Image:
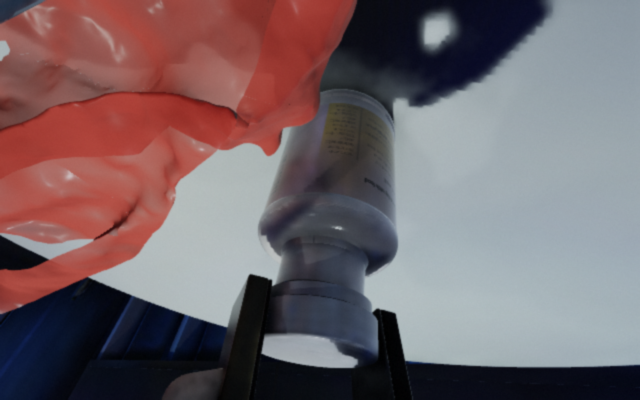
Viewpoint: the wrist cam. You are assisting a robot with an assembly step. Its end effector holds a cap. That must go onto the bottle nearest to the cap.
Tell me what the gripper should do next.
Shift the cap 2.6 mm away from the camera. Then push it straight on.
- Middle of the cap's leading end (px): (318, 303)
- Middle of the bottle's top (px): (318, 298)
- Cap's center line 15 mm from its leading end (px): (312, 351)
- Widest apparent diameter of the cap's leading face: 107 px
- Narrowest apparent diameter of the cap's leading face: 38 px
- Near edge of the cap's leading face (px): (321, 281)
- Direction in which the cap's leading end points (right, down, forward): [0.11, -0.77, 0.63]
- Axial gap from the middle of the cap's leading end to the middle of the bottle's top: 2.6 mm
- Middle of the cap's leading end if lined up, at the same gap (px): (317, 305)
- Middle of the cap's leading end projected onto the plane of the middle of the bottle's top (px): (319, 296)
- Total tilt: 2°
